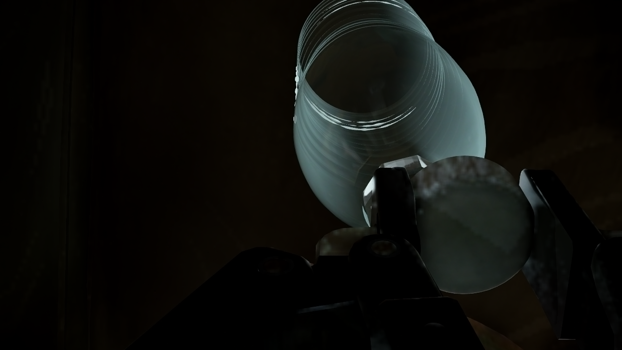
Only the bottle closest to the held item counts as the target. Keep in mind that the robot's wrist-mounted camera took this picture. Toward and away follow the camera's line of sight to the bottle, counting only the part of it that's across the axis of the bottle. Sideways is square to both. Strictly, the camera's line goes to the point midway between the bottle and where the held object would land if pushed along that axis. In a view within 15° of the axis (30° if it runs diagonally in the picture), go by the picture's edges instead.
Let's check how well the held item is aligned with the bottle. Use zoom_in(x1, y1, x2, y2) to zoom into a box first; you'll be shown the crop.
zoom_in(340, 70, 600, 330)
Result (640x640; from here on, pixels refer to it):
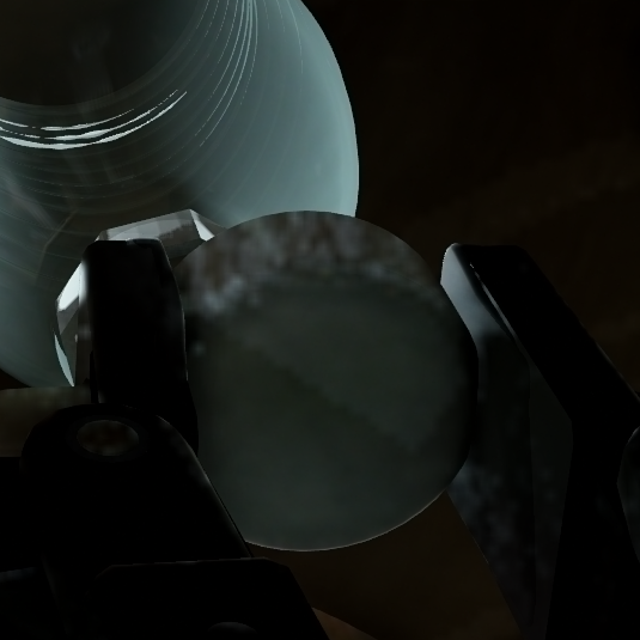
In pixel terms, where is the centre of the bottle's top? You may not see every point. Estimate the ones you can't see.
[178, 348]
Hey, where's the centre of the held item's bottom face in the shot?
[294, 354]
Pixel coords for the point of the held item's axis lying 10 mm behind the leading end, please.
[313, 406]
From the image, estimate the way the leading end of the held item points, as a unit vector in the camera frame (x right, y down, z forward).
[0.02, -0.40, 0.91]
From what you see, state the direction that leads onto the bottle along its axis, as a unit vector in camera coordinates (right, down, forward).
[0.00, -0.38, 0.93]
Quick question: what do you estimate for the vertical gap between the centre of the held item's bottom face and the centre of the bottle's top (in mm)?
16.2 mm
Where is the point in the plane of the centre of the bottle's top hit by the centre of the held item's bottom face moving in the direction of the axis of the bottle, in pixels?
[264, 286]
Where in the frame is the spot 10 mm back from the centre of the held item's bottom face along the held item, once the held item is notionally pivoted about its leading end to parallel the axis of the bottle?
[315, 403]
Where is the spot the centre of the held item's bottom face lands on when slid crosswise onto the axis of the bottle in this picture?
[200, 421]
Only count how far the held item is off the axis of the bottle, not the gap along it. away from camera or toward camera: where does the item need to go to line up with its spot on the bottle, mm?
away from camera, 3.5 mm
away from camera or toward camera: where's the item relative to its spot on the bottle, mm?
toward camera, 3.5 mm
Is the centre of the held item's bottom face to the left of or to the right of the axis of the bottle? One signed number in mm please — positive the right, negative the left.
10.4
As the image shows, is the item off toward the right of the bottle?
Yes
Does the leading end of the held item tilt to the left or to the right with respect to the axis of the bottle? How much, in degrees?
right, 1°
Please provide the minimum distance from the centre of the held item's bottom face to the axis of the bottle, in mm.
10.9 mm
